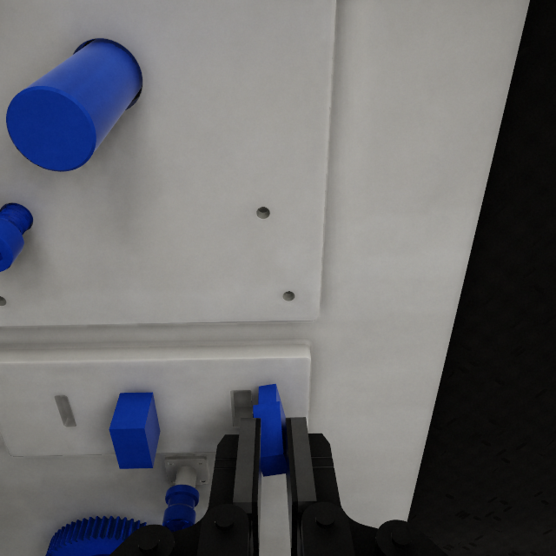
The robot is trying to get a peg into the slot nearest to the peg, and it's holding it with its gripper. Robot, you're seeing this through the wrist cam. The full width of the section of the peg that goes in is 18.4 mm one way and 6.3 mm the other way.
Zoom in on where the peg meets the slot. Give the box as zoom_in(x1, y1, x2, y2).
zoom_in(200, 350, 340, 490)
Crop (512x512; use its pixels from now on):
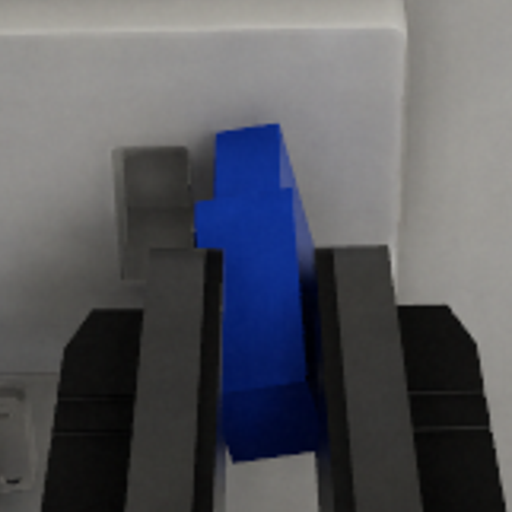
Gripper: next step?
Turn the peg 11 degrees clockwise, as seen from its back end. Move the peg 11.2 mm left and 5.4 mm to the far side. Then push it straight in.
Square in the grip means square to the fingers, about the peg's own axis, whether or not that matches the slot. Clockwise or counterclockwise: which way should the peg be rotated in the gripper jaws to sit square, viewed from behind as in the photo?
Clockwise
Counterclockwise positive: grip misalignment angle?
+12°
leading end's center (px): [266, 193]
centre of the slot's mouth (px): [153, 217]
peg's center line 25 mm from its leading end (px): [268, 406]
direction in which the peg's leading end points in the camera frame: [-0.02, -0.55, 0.83]
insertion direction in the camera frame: [-0.03, -0.56, 0.83]
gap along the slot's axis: 1.8 mm
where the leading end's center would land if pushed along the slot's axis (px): [266, 179]
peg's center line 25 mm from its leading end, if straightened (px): [271, 407]
